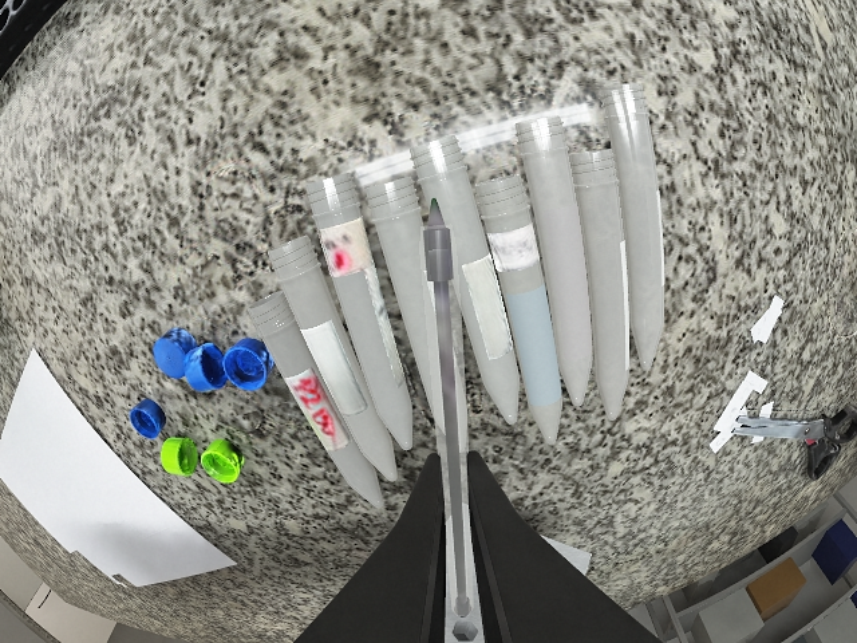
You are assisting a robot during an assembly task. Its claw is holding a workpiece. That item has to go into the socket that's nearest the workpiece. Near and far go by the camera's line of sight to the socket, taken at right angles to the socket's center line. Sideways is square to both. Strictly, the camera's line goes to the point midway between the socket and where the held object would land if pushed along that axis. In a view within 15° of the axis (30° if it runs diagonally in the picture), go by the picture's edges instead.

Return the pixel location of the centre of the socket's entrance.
(464, 631)
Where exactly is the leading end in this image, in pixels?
(462, 611)
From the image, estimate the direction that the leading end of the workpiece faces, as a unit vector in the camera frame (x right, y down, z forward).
[0.08, 0.96, 0.27]
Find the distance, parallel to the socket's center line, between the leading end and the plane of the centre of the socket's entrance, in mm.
14 mm
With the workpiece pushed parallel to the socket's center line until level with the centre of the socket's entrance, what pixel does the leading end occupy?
(457, 624)
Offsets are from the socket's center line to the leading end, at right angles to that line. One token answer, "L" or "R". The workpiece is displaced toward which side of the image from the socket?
L
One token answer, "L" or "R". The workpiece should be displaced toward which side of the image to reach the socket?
R
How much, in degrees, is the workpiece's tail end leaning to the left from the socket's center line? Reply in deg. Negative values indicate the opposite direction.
13
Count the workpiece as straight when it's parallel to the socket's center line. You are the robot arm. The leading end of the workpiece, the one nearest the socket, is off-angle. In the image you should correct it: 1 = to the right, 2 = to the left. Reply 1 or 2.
2
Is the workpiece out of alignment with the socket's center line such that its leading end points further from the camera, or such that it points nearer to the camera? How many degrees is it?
1° nearer
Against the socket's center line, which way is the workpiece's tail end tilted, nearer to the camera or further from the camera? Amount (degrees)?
1° further
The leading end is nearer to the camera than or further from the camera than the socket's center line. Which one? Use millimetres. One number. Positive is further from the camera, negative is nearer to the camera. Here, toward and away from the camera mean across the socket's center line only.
2
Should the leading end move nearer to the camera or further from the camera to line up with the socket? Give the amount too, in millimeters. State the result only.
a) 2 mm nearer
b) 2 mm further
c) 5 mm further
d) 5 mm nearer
a
